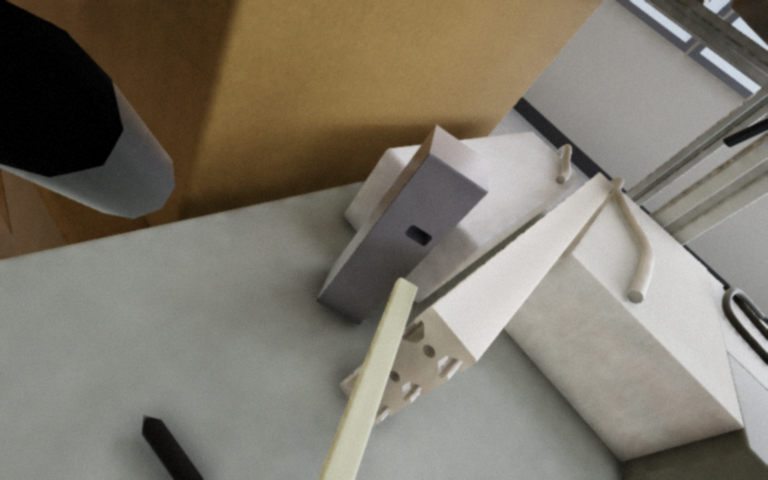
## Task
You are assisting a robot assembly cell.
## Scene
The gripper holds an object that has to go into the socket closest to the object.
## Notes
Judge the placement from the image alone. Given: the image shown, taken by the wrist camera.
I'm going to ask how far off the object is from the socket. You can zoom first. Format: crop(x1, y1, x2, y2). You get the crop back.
crop(350, 160, 540, 350)
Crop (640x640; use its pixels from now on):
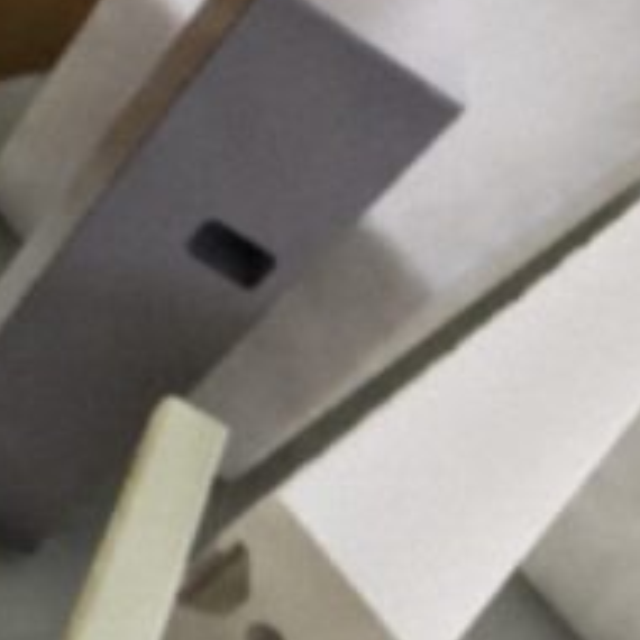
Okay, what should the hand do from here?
Swing the object's rear end 6 deg right and 3 deg closer to the camera, pivoting on its leading end. Roll it 5 deg clockwise, as seen from its rear end. Move the object 7 mm closer to the camera. Then guide it straight in.
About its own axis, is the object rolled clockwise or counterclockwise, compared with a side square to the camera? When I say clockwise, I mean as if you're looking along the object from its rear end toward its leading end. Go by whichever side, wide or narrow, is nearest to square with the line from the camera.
clockwise
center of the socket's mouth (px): [230, 254]
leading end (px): [192, 417]
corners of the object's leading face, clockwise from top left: [169, 389], [232, 425], [215, 444], [153, 409]
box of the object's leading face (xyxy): [153, 389, 232, 444]
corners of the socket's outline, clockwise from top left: [209, 215], [281, 260], [251, 292], [180, 249]
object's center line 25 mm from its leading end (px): [125, 602]
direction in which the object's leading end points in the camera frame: [0.30, -0.61, 0.73]
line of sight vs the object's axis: 48 deg
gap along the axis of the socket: 21 mm
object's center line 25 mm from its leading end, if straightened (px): [153, 602]
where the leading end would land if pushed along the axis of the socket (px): [218, 296]
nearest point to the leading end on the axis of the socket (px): [206, 374]
